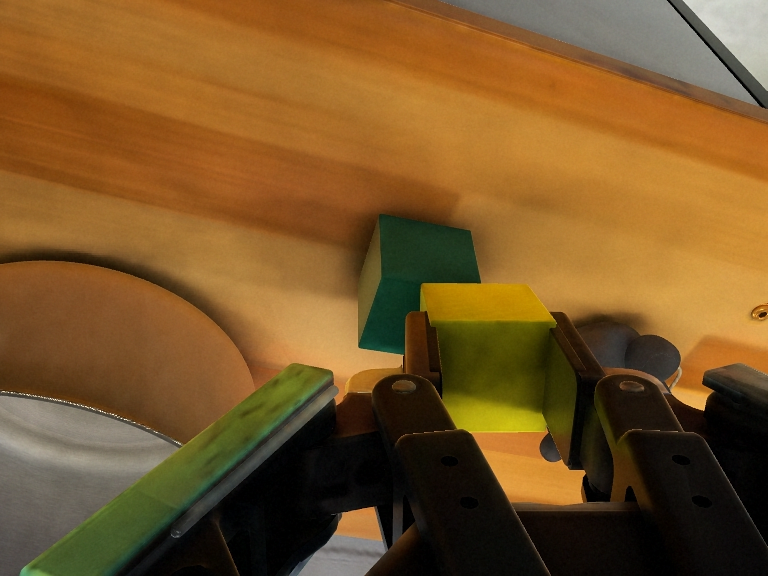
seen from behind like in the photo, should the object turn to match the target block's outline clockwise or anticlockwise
clockwise

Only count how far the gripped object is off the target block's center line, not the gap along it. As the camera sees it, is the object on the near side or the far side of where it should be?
the near side

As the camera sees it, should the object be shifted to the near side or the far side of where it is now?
the far side

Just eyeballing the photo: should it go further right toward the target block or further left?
It should go further left.

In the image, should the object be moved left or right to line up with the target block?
Left

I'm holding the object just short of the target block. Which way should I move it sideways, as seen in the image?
Left.

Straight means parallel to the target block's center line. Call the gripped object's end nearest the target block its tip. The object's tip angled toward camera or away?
away

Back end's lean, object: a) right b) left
a

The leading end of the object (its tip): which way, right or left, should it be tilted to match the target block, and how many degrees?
Right, 4°

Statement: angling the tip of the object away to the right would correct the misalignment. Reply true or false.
true
